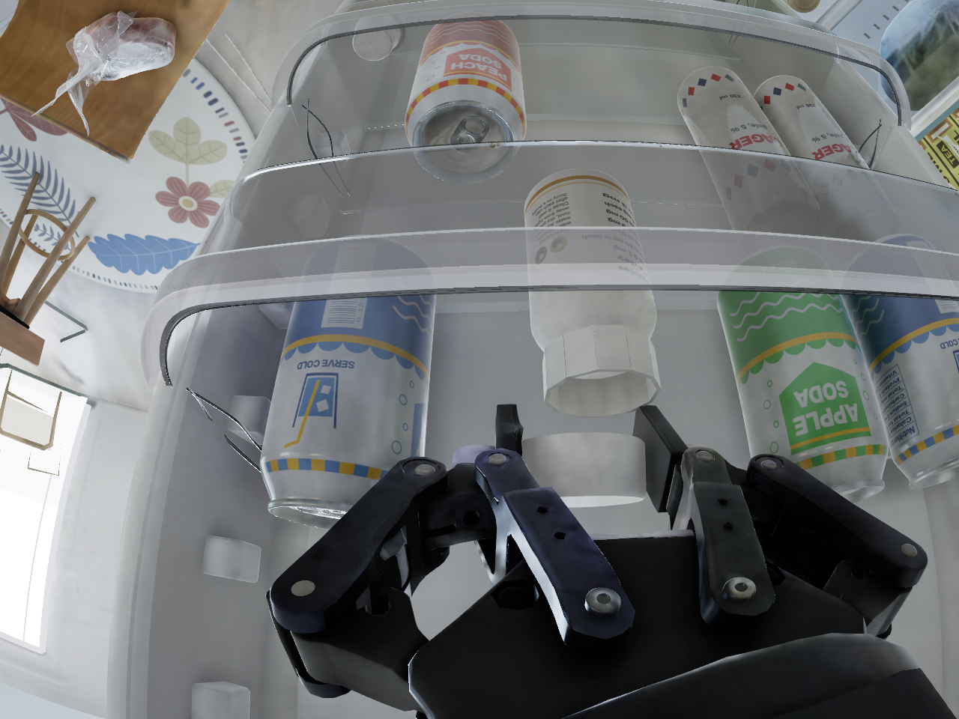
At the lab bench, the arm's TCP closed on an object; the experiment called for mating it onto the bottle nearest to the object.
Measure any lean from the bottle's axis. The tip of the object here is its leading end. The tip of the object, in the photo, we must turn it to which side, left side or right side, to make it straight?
left

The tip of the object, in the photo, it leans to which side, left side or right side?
right

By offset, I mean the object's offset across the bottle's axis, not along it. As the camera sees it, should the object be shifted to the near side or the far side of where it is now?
the near side

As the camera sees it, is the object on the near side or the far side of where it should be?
the far side

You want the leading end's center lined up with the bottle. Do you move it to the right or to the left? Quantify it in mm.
right, 9 mm

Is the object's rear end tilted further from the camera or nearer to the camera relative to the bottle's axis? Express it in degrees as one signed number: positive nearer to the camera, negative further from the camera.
-6

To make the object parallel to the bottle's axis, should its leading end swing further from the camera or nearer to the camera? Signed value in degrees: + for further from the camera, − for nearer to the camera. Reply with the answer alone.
+6
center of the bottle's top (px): (602, 396)
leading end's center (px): (578, 447)
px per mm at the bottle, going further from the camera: 1.2
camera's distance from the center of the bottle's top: 15.8 cm
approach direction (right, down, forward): [0.02, -0.88, 0.47]
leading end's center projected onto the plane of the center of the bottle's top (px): (576, 412)
